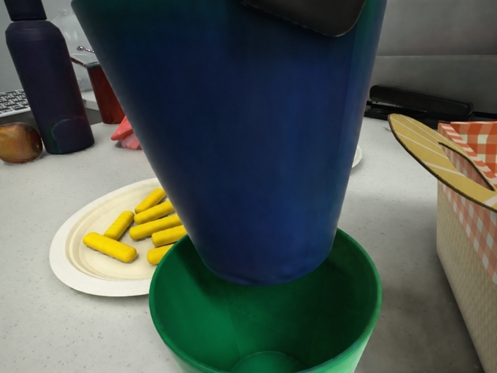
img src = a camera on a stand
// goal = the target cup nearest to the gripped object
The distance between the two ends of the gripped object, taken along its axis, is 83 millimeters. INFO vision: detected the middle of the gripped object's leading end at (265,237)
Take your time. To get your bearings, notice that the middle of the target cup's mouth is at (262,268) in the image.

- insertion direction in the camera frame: [0.06, 0.89, 0.46]
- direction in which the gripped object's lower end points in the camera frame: [0.13, 0.87, 0.47]
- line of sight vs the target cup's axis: 48 degrees
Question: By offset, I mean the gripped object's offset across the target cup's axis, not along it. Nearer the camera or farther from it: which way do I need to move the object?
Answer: Nearer the camera.
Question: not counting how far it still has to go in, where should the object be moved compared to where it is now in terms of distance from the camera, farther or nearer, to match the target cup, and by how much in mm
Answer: nearer, 13.6 mm
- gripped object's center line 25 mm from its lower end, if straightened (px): (262,179)
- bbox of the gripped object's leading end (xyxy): [199, 202, 334, 287]
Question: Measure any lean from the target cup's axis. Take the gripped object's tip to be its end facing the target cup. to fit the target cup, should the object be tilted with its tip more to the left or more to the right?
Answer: left
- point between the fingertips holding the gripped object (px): (280,8)
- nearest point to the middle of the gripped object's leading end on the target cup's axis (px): (262,260)
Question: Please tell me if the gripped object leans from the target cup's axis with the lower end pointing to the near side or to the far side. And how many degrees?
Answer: 1 degree to the far side
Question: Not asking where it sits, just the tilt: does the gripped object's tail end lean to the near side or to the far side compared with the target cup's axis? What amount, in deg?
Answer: 1 degree to the near side
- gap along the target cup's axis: 0.0036 m
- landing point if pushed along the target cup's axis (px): (265,244)
